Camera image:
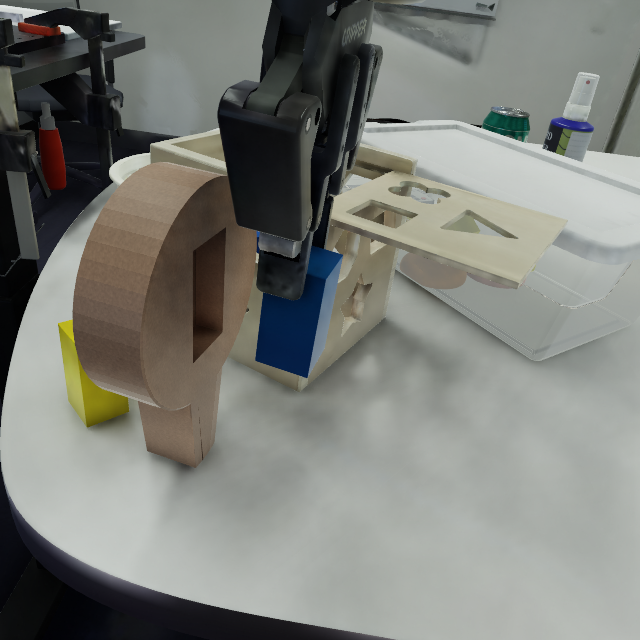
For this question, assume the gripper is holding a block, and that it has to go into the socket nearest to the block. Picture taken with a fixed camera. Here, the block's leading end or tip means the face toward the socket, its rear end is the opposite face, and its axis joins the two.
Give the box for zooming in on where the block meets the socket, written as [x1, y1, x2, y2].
[120, 150, 390, 420]
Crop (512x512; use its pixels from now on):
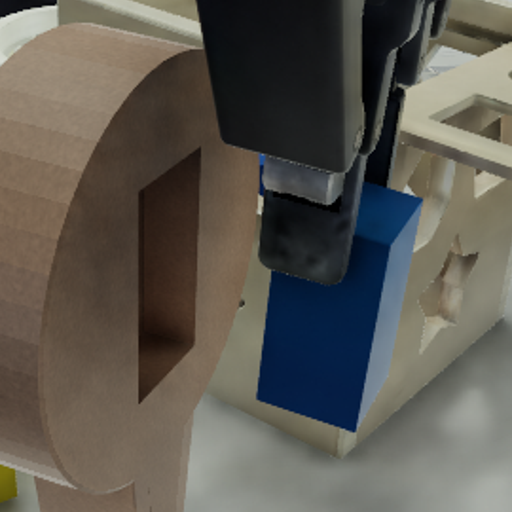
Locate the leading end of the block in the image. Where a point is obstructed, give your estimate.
(287, 285)
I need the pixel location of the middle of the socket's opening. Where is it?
(169, 276)
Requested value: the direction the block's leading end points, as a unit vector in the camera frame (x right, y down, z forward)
[-0.94, -0.30, 0.18]
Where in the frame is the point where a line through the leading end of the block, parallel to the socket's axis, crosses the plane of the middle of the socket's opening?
(191, 259)
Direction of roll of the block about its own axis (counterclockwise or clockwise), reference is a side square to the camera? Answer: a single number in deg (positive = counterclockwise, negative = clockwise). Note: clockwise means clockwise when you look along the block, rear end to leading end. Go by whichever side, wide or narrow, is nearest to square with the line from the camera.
33
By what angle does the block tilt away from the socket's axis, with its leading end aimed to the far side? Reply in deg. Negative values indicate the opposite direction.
-2
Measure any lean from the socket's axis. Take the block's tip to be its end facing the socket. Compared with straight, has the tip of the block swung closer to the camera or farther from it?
closer
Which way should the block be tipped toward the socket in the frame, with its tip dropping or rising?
dropping
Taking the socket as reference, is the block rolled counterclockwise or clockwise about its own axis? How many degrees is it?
counterclockwise, 1 degree
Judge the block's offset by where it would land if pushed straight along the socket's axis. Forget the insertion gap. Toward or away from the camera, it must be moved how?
Toward the camera
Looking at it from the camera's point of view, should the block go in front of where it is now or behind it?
front
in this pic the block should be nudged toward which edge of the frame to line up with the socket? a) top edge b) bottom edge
b
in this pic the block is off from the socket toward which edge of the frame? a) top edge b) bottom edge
a
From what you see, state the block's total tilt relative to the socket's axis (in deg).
3 degrees
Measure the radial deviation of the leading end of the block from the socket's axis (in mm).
13.2 mm
